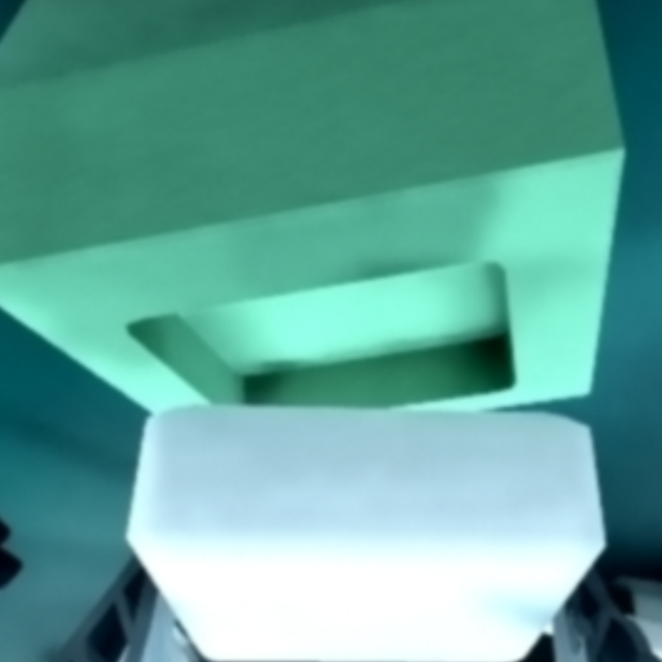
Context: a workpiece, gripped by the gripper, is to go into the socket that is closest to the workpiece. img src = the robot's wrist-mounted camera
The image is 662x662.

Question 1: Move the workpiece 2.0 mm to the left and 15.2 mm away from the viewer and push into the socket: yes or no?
No. Tilt the workpiece's rear end 5.1° to the right and 11.6° away from the viewer, pivoting on its leading end. Roll it 13.6° anticlockwise, as seen from its rear end. Then make that move, and guide it straight in.
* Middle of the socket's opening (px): [346, 361]
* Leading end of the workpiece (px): [368, 489]
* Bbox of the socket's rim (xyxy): [116, 257, 517, 430]
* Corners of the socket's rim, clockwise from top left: [116, 323], [503, 257], [517, 389], [242, 430]
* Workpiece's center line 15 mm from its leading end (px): [367, 580]
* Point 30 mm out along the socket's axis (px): [358, 520]
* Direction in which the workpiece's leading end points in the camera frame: [-0.01, -0.88, 0.47]
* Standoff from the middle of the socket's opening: 28.6 mm
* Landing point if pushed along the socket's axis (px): [354, 322]
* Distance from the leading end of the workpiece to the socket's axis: 15.4 mm
